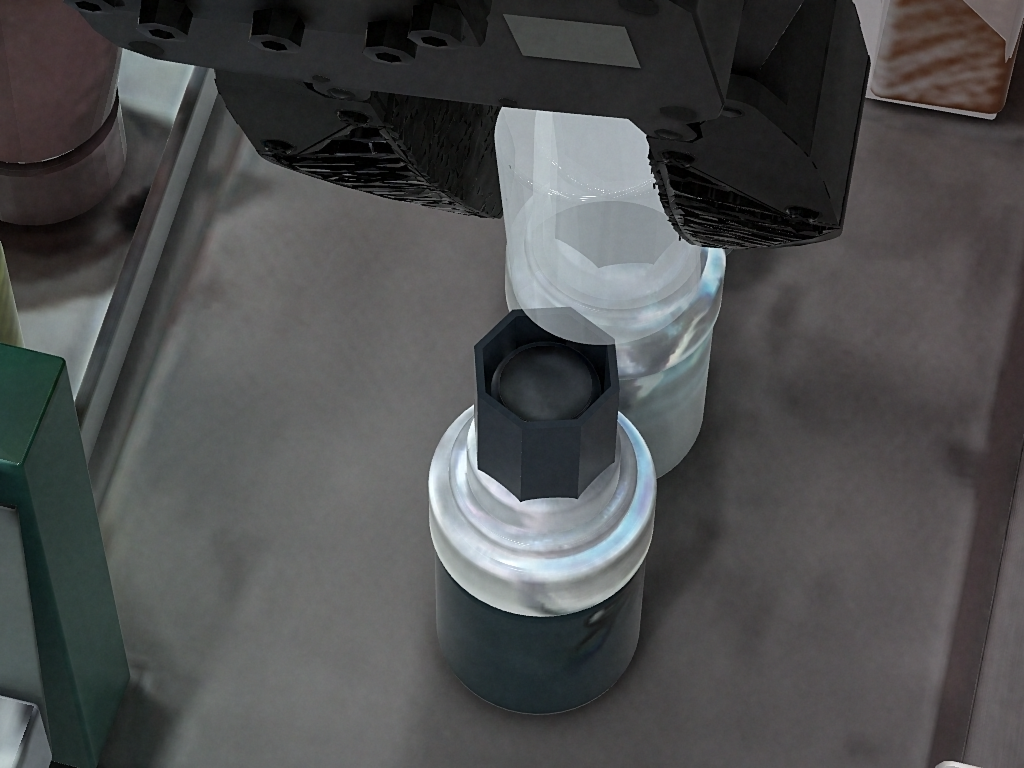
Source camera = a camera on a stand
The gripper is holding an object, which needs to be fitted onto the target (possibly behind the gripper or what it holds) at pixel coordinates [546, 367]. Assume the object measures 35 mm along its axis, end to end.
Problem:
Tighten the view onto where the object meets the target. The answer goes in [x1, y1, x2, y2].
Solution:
[320, 0, 830, 510]
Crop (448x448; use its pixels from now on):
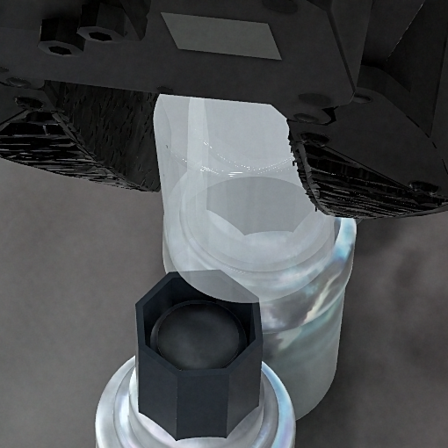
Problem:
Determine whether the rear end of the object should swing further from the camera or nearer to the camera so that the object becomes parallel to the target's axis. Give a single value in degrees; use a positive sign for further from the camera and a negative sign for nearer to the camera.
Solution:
-6
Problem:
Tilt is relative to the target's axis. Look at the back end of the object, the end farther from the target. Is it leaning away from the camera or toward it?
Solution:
Away
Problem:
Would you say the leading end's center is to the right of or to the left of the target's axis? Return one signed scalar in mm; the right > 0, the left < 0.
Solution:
9.2
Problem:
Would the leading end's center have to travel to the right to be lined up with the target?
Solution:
no
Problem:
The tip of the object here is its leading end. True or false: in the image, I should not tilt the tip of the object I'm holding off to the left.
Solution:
False
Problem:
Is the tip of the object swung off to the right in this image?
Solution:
Yes.
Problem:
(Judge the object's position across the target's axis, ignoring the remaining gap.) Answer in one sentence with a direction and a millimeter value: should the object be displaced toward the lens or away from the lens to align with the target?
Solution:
It should be displaced 7.0 mm toward the lens.
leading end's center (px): (251, 238)
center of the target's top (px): (198, 322)
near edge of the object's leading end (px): (247, 303)
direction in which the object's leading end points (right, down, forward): [0.08, 0.62, 0.78]
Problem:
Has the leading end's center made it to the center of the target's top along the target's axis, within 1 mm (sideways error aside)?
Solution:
no
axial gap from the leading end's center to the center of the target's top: 19.3 mm
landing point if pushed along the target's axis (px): (247, 294)
